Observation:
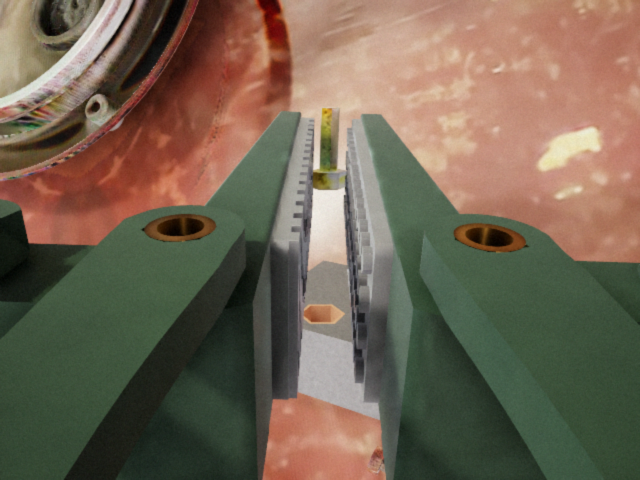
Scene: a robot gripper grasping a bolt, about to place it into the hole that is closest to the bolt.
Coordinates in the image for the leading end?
x=327, y=187
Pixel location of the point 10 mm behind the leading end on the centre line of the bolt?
x=327, y=142
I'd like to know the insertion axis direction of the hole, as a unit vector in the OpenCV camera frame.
[0.01, 0.94, 0.35]
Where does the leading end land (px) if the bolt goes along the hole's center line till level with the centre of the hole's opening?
x=329, y=319
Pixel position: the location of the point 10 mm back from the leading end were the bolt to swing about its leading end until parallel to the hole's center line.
x=327, y=143
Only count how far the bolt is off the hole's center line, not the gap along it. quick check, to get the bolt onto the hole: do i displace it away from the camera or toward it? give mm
away from the camera, 3.1 mm
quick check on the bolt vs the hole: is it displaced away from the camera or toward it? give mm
toward the camera, 3.1 mm
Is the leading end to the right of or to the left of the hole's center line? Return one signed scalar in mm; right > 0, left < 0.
1.9
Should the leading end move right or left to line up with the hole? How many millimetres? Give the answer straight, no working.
1.9 mm left
